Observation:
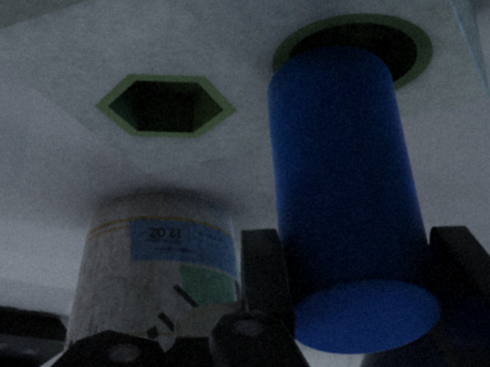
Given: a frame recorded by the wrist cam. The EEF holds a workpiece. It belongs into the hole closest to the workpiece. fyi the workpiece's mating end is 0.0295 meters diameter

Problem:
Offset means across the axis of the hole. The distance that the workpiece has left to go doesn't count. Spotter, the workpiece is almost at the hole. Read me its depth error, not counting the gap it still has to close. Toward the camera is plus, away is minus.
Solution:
-3.6 mm
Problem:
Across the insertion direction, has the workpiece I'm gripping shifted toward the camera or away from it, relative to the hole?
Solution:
It has shifted away from the camera.
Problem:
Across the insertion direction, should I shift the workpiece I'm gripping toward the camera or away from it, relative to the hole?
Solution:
I should shift it toward the camera.
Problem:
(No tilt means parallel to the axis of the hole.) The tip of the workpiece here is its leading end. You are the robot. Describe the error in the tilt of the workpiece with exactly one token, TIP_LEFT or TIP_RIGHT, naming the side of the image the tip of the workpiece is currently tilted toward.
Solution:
TIP_LEFT
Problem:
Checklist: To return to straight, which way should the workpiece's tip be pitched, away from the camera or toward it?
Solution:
The tip should be pitched 13° toward the camera.
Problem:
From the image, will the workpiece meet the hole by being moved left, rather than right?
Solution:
No
